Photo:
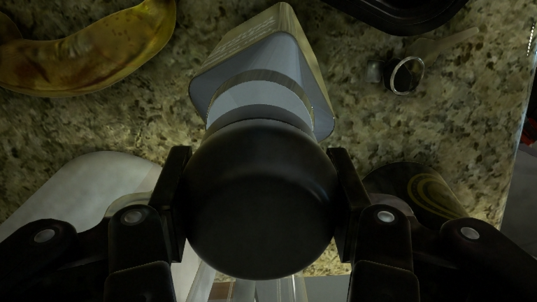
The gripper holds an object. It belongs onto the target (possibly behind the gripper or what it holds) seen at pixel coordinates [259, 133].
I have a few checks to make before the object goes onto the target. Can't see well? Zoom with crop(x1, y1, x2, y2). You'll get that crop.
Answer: crop(170, 20, 390, 240)
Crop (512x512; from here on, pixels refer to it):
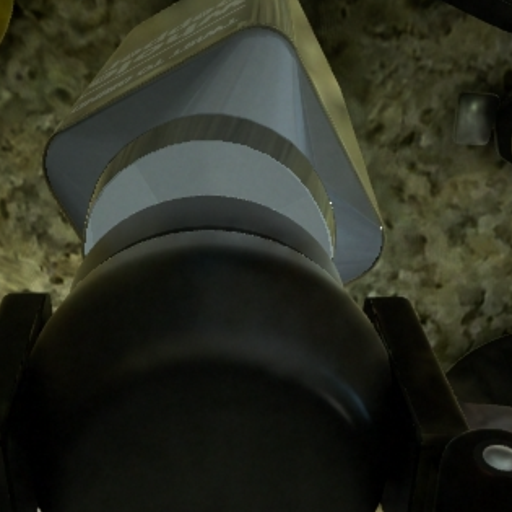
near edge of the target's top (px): (223, 139)
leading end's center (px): (207, 324)
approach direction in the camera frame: [0.04, -0.47, 0.88]

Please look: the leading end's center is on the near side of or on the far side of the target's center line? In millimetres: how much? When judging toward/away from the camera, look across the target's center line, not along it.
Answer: 10.2 mm to the far side
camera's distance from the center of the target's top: 13.9 cm
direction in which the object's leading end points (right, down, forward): [-0.04, -0.48, 0.88]

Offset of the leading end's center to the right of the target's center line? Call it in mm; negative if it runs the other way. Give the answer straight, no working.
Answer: 1.4

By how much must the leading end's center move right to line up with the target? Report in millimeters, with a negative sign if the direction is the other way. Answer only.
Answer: -1.4
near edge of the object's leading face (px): (225, 193)
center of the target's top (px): (207, 262)
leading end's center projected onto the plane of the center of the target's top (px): (208, 317)
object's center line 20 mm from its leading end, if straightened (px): (199, 391)
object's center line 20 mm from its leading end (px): (209, 392)

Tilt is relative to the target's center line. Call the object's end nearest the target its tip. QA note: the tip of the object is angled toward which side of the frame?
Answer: Left

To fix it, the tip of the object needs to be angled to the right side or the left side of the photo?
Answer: It needs to be angled to the right side.
